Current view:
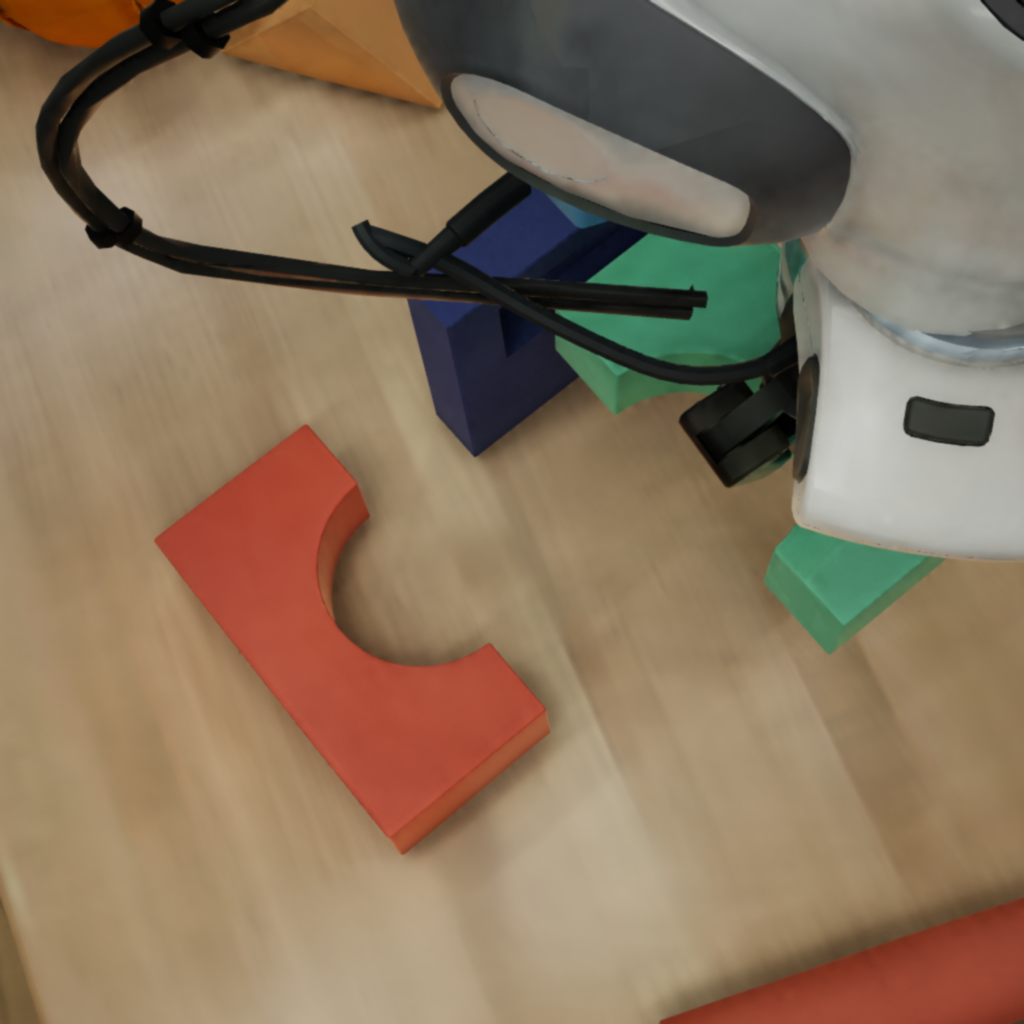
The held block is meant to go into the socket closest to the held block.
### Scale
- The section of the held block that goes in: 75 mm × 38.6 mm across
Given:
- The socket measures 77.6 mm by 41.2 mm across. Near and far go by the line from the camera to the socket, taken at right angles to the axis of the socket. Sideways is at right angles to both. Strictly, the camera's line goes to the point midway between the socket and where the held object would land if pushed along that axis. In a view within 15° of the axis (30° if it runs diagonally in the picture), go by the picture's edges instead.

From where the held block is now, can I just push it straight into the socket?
No. Tilt the held block's rear end 2° closer to the camera, pivoting on its leading end. Shift the held block 14.4 mm left and 9.0 mm farther from the camera. Then slide it straight in.
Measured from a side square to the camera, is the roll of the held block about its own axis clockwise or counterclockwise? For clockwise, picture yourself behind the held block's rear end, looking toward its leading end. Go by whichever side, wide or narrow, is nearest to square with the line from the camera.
clockwise
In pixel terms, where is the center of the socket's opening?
(583, 272)
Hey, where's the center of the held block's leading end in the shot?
(632, 265)
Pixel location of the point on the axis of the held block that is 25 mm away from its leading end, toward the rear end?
(677, 314)
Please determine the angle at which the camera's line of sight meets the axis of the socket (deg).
68
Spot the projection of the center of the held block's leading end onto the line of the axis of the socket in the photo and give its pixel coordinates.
(610, 299)
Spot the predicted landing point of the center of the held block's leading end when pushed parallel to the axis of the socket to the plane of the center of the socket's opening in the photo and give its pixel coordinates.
(605, 238)
